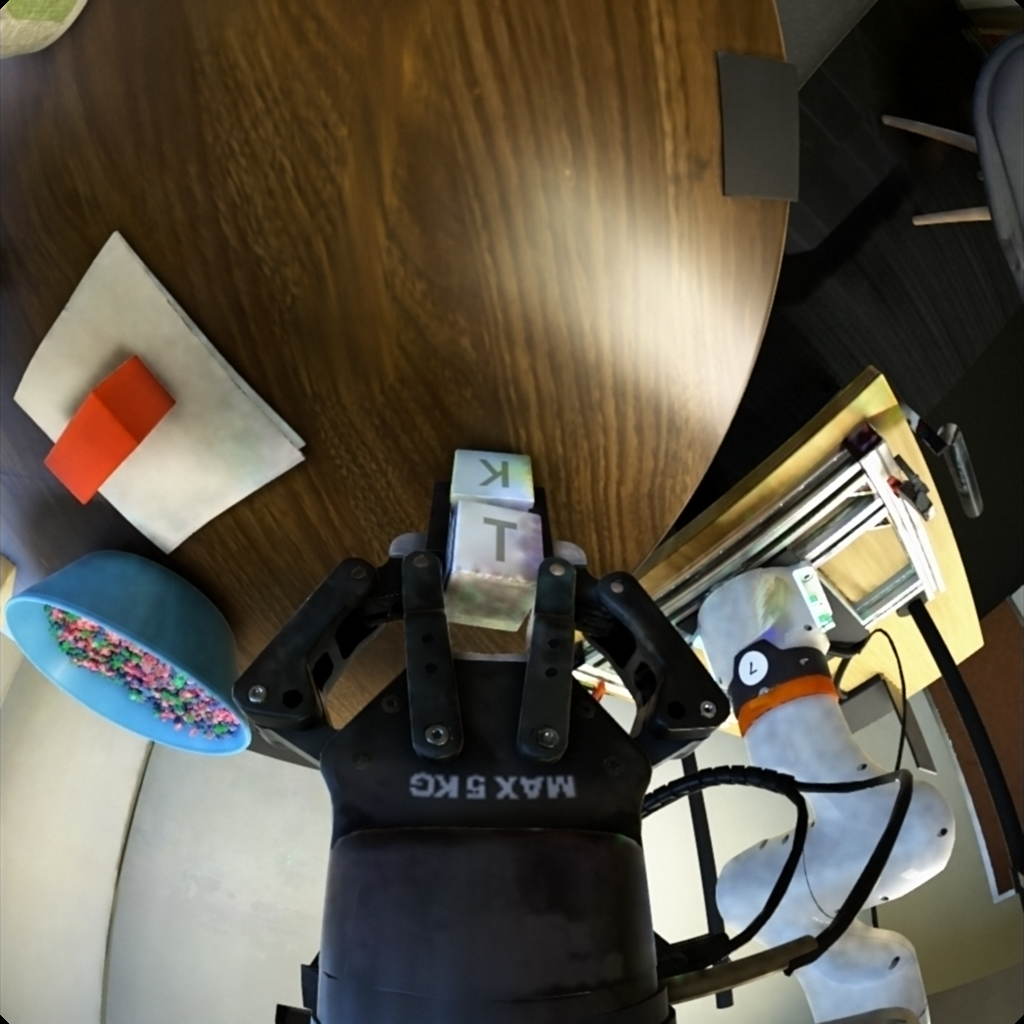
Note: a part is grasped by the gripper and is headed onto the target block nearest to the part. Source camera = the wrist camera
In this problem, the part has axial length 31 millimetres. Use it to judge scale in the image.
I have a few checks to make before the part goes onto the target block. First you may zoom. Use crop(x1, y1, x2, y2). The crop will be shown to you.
crop(420, 440, 590, 610)
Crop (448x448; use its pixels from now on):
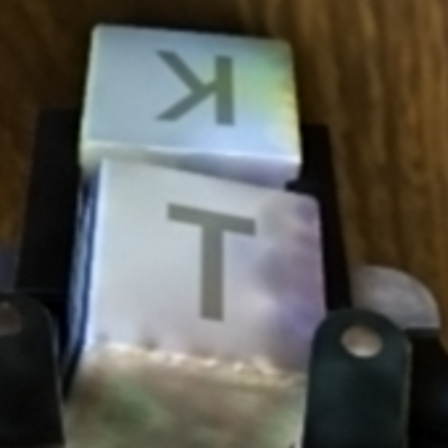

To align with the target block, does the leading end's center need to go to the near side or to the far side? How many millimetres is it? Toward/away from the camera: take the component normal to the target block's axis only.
0 mm

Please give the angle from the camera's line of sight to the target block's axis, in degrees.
44 degrees

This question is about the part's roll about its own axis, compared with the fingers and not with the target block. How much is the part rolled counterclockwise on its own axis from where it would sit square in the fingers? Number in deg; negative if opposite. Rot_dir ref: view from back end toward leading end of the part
-11

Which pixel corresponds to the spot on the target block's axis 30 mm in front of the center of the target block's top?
(177, 400)

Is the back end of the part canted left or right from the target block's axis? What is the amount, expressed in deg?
0 degrees

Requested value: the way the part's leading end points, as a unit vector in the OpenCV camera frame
[-0.01, -0.72, 0.70]

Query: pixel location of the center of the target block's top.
(181, 232)

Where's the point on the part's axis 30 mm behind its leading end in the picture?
(178, 428)

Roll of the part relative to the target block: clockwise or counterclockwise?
Clockwise

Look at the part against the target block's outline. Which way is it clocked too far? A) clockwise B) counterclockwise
A

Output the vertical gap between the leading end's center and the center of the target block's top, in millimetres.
3 mm

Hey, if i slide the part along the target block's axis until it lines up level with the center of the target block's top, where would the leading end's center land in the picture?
(182, 231)

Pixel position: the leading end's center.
(182, 246)

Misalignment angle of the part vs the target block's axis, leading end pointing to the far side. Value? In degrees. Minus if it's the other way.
-4

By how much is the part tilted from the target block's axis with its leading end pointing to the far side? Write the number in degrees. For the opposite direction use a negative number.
-4

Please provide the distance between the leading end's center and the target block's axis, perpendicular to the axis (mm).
0 mm
